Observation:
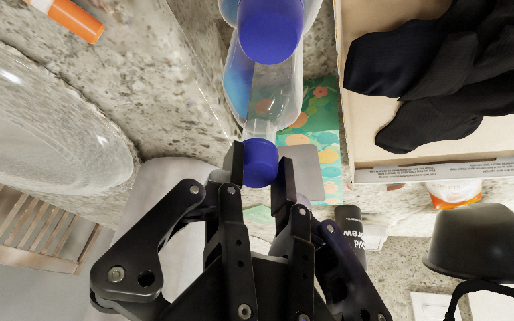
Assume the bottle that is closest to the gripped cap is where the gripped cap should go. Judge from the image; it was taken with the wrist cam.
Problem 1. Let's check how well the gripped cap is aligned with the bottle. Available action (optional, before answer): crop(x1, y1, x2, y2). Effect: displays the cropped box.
crop(200, 90, 300, 190)
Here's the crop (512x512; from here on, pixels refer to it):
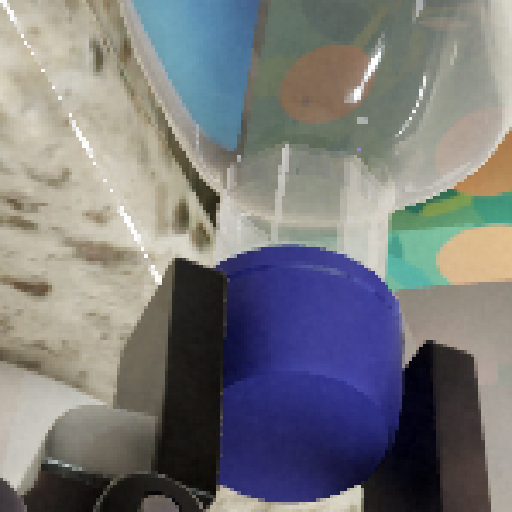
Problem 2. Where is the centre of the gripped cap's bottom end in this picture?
(289, 328)
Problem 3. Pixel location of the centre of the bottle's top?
(293, 293)
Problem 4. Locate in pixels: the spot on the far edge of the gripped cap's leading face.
(282, 407)
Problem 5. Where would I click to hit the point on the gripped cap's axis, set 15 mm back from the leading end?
(290, 404)
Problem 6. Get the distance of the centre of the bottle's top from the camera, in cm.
19.5 cm
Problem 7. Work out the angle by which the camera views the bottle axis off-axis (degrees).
56.2
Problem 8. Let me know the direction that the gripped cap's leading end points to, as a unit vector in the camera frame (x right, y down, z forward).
[-0.01, -0.69, 0.72]
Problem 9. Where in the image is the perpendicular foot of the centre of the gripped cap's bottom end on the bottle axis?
(288, 336)
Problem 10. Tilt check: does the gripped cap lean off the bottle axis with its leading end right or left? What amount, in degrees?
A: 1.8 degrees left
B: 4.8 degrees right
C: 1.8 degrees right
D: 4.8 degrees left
D
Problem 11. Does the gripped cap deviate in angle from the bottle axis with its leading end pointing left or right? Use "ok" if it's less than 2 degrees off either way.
left
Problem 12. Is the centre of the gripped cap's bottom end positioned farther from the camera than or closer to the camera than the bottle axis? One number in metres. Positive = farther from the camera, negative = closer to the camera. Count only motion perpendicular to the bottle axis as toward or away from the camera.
-0.0022
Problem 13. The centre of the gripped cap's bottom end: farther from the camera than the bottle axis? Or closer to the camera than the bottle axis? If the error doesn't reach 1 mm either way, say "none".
closer
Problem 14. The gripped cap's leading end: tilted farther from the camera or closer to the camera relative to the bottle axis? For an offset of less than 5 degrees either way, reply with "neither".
farther
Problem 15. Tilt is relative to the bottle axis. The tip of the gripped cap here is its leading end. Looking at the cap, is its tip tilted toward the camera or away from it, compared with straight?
away
